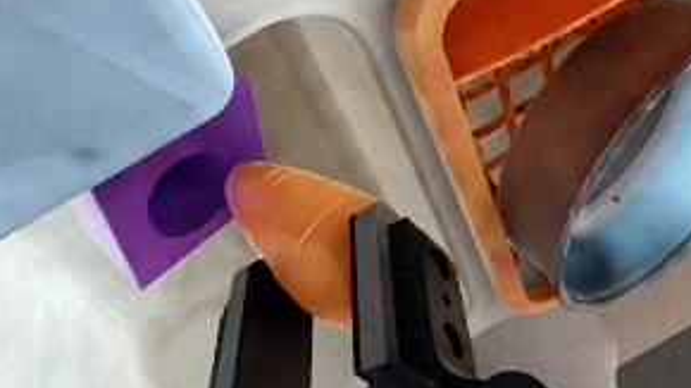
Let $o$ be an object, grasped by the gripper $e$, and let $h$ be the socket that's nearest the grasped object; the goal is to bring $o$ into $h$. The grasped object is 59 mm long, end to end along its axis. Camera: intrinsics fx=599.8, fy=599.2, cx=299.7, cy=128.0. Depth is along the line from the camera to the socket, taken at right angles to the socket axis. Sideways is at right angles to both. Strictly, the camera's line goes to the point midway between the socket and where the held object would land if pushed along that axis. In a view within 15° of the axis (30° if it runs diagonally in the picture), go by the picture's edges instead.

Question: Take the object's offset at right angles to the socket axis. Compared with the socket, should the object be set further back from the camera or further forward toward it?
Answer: Further forward
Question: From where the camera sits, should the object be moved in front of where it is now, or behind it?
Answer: in front
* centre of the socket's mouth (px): (191, 194)
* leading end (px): (233, 175)
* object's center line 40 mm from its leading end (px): (338, 251)
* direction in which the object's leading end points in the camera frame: [-0.70, -0.41, 0.59]
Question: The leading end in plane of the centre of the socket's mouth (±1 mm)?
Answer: yes
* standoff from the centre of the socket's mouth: 0.3 mm
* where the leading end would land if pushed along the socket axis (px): (232, 174)
